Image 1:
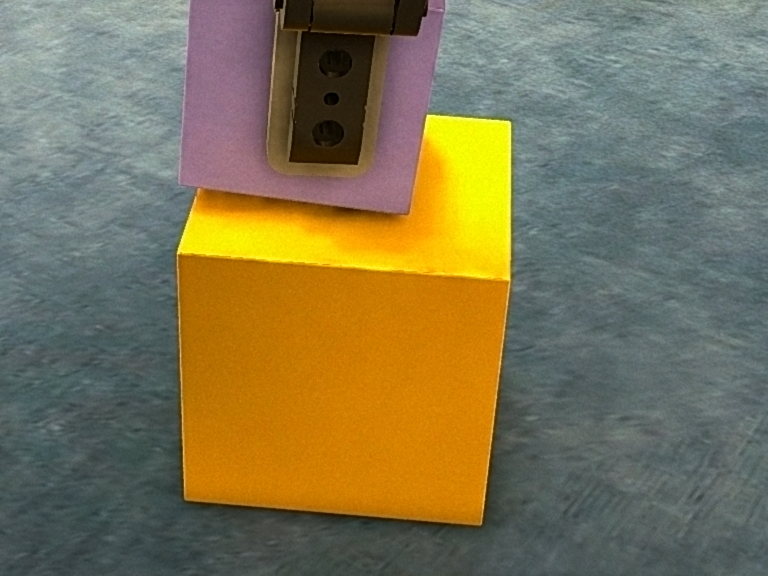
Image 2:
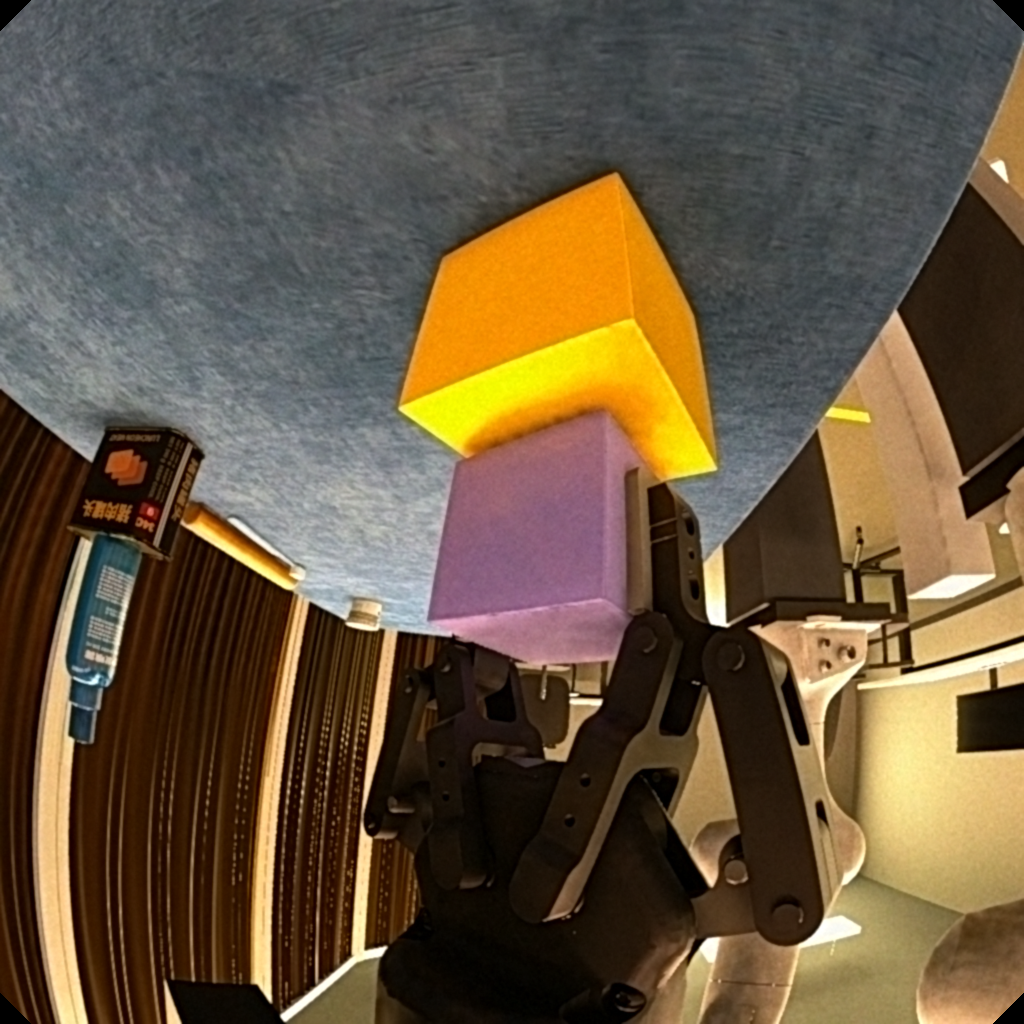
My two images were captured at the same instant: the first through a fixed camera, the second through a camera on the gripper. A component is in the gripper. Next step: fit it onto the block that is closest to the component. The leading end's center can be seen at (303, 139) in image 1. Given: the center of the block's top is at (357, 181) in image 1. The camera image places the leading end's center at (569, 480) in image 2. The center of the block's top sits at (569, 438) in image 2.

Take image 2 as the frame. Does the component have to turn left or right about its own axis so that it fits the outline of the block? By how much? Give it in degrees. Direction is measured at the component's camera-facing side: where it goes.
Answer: 2° right
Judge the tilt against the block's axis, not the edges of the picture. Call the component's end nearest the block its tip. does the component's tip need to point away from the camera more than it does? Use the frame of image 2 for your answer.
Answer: no
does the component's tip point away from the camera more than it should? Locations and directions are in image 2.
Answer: yes
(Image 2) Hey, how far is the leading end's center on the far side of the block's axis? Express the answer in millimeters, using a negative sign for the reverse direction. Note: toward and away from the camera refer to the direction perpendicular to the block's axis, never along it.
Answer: 14.7
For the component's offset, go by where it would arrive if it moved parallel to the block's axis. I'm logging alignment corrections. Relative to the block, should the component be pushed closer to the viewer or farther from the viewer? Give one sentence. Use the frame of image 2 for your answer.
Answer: It should be pushed closer to the viewer.
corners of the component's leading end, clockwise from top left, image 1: (207, 70), (414, 98), (409, 216), (177, 186)
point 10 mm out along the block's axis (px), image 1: (358, 142)
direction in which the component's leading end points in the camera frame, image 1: [-0.13, 0.78, 0.61]
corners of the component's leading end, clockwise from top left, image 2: (454, 461), (604, 406), (674, 499), (545, 531)
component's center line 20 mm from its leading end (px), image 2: (566, 539)
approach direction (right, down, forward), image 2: [0.09, -0.91, 0.40]
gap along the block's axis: 5.7 mm
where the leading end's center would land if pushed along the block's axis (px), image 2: (570, 464)
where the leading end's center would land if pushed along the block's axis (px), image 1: (302, 161)
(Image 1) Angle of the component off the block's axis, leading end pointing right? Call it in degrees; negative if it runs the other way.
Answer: -5
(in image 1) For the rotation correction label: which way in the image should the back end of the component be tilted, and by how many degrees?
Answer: Left, 5°
